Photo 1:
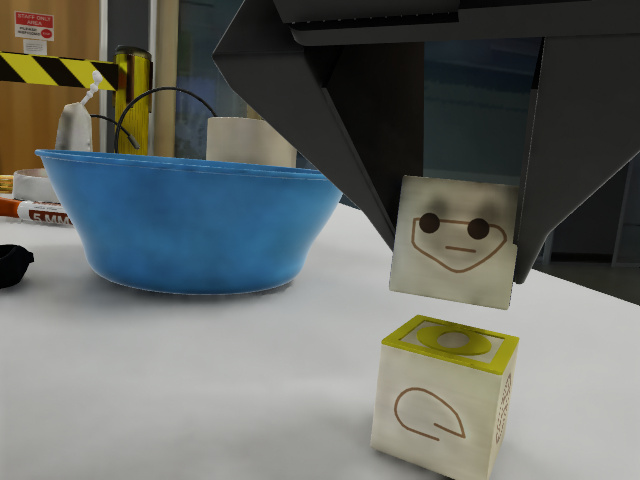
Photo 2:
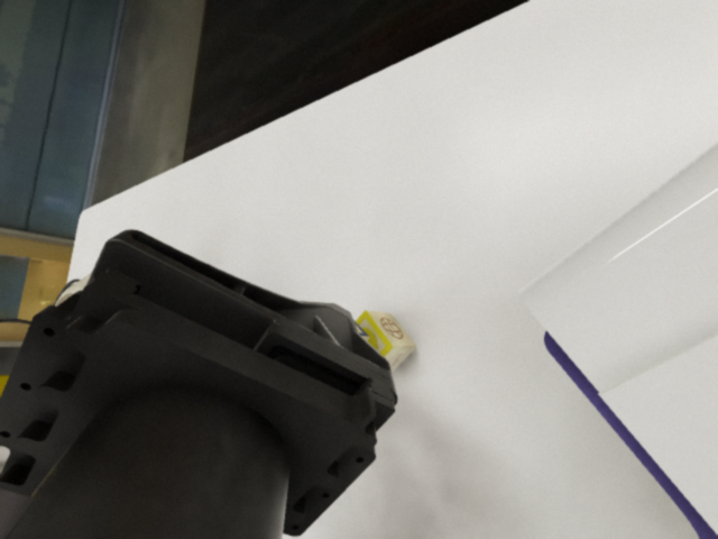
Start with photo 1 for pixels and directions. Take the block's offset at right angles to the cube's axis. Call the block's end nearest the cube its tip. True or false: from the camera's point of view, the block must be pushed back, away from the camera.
False

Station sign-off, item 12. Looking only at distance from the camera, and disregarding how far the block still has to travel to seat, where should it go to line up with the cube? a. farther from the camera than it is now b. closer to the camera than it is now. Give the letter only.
b

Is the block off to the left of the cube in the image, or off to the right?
It's off to the left.

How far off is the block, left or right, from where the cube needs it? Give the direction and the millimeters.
2.3 mm left

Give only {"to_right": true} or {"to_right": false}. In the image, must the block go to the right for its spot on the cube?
{"to_right": true}

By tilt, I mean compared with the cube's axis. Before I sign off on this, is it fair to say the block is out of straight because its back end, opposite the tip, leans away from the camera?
Yes

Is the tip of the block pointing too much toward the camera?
Yes
